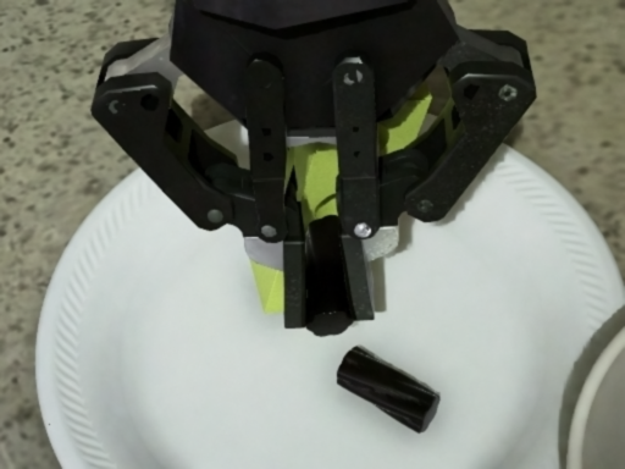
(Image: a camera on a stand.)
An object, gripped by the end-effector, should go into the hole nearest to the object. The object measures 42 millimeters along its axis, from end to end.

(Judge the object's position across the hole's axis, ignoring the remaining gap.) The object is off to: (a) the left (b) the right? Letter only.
a

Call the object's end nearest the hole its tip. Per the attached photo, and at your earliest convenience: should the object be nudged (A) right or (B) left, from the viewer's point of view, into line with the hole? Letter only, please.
A

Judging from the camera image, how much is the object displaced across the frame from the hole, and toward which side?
6 mm toward the left

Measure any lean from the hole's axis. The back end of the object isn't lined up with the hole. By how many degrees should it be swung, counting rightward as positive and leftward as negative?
+12°
